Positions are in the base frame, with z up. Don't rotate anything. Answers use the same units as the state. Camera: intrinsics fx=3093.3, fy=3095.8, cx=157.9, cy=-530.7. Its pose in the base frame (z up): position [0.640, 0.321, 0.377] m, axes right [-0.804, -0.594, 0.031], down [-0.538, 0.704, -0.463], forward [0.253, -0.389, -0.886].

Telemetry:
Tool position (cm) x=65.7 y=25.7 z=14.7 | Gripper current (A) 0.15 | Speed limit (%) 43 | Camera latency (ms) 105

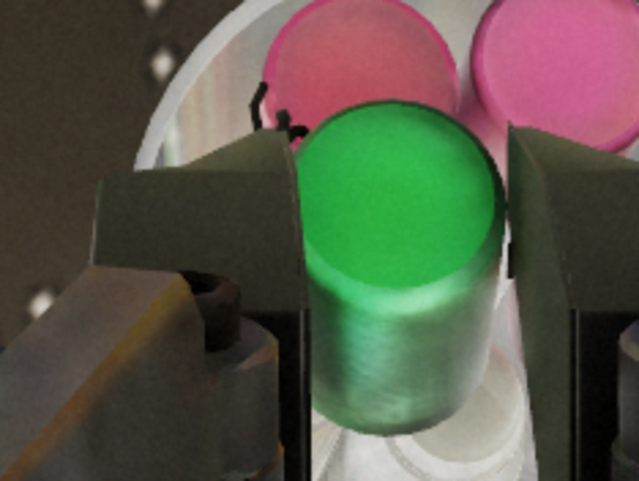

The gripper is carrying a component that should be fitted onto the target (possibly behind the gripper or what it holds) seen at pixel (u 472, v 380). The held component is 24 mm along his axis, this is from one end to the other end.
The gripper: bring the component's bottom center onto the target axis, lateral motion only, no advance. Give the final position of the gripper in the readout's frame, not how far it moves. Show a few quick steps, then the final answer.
Now at x=65.7 y=25.7 z=14.7
Move by x=-0.7 y=-0.5 z=0.0
x: 65.7 - 0.7 = 65.0
y: 25.7 - 0.5 = 25.2
z: 14.7 + 0.0 = 14.7
=> x=65.0 y=25.2 z=14.7
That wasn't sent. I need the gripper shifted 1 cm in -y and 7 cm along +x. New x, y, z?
x=72.7 y=24.7 z=14.7
